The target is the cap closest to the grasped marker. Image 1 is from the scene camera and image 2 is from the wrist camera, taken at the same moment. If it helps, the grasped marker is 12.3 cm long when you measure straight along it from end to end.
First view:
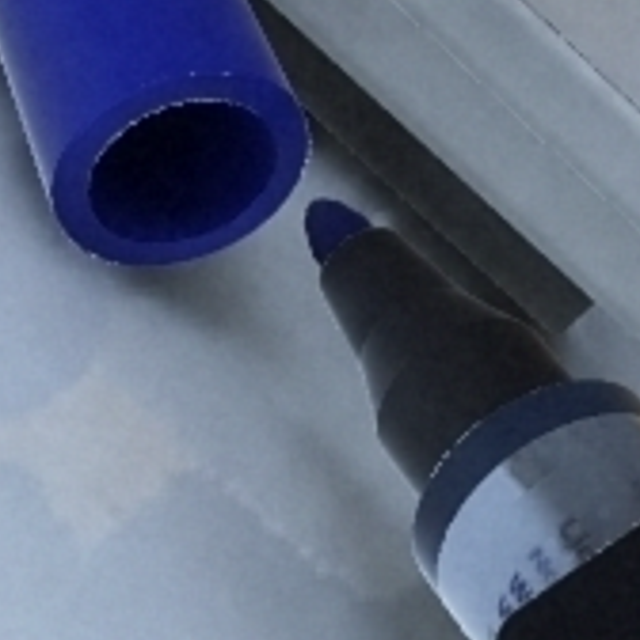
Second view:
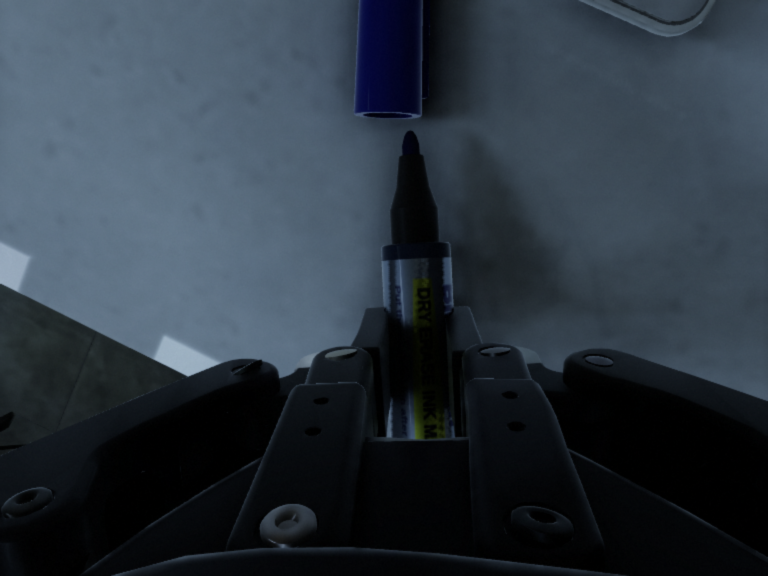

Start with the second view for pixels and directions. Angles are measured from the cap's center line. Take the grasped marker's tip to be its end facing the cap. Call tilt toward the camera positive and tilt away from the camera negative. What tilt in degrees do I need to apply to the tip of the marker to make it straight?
+10°
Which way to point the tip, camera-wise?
Toward the camera.
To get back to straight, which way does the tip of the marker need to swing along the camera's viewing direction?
Toward the camera
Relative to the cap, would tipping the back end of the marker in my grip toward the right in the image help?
No
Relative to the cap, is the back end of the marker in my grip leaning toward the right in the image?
Yes
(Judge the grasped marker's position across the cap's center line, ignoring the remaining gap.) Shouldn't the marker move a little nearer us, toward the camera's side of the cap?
No
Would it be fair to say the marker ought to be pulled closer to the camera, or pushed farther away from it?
pushed
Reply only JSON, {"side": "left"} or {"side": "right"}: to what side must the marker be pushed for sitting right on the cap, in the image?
{"side": "left"}
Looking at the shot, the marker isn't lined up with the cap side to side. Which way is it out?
Right
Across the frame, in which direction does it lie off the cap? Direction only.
right
